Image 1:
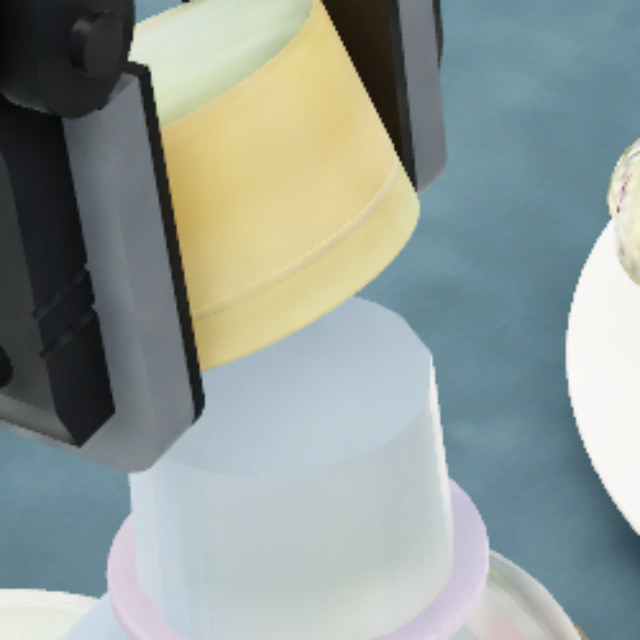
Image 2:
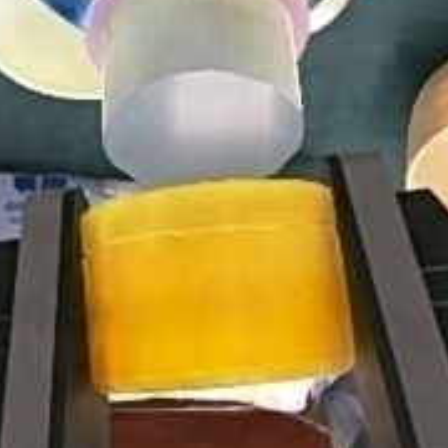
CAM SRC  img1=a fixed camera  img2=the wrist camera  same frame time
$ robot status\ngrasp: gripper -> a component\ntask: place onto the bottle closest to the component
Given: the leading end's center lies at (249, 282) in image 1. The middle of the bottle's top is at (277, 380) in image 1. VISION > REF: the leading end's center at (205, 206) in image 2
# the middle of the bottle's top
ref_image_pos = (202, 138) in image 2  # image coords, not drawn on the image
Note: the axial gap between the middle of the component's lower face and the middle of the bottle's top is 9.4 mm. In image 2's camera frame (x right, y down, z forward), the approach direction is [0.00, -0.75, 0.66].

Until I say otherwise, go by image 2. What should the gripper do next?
Swing the component's tail end 2 degrees to the left and 23 degrees nearer to the camera, pivoting on its leading end. Shift the component 2.1 mm nearer to the camera. Then guide it straight on.

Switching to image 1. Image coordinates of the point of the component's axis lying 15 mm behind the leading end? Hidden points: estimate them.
(173, 133)

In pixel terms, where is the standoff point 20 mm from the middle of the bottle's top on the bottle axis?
(253, 188)

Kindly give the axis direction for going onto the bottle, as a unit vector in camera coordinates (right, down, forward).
[0.15, 0.83, 0.53]

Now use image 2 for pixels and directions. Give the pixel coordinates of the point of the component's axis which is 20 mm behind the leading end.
(224, 372)

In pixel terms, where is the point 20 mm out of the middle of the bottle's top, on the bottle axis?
(213, 274)

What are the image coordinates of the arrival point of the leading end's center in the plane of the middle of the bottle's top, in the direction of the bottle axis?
(200, 148)

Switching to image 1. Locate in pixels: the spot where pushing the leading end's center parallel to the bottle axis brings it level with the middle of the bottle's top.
(260, 370)
